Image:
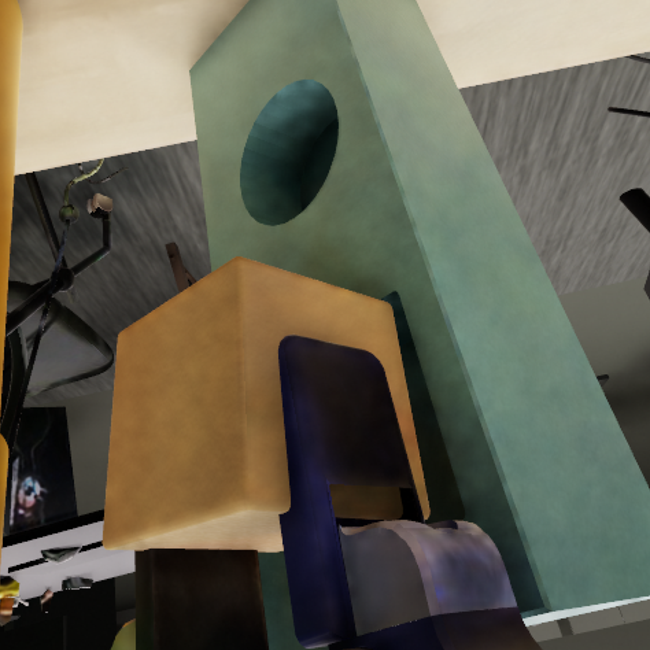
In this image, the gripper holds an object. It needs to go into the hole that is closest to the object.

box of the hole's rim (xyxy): [265, 288, 468, 579]

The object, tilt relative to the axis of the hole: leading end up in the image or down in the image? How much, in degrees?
3° down

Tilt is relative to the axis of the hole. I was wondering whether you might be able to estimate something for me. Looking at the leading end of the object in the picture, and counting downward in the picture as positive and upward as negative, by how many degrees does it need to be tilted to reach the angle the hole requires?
-3°
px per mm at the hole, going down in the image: 5.8

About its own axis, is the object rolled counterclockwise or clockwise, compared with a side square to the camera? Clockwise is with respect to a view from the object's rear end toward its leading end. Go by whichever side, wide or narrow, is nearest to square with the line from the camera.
counterclockwise

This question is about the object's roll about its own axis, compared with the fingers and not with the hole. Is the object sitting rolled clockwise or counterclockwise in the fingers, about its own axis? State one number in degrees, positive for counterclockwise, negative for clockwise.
-6
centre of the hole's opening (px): (347, 432)

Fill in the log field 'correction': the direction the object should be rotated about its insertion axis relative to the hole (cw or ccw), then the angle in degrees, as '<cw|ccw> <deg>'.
ccw 5

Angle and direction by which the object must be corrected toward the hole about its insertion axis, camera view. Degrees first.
5° counterclockwise
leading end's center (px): (335, 427)
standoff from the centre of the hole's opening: 3 mm
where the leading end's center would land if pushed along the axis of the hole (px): (347, 428)

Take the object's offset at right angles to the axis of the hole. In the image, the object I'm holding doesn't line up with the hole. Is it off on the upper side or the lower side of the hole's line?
upper

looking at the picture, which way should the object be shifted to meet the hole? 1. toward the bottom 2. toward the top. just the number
1
